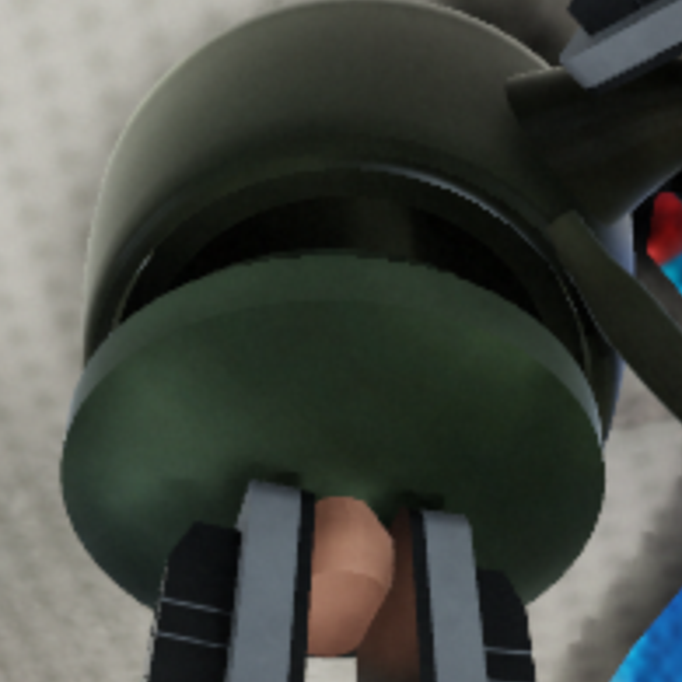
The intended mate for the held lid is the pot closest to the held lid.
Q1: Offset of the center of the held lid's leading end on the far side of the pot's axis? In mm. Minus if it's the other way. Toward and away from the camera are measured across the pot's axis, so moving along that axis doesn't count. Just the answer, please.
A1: -4.1
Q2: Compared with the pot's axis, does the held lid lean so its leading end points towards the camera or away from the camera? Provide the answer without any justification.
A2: towards
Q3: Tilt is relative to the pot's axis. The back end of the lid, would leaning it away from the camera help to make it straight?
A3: No
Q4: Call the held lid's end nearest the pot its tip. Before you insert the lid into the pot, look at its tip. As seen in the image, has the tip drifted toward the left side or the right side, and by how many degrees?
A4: The left side, 4.3 degrees
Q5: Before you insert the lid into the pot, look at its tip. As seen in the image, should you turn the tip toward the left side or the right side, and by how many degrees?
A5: The right side, 4.3 degrees
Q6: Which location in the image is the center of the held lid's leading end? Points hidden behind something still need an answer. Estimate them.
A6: (333, 423)
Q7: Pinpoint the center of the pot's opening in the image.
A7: (346, 404)
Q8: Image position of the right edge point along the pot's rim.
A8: (589, 429)
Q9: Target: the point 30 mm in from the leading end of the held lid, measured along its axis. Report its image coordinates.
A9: (330, 611)
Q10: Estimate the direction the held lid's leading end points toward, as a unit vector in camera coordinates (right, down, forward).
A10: [0.02, -0.50, 0.86]
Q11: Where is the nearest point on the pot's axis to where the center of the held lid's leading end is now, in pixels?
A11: (340, 451)
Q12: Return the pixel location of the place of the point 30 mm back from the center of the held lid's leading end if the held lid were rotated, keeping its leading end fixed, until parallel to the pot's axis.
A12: (315, 558)
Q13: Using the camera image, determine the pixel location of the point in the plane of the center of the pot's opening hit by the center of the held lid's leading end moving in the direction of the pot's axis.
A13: (339, 378)
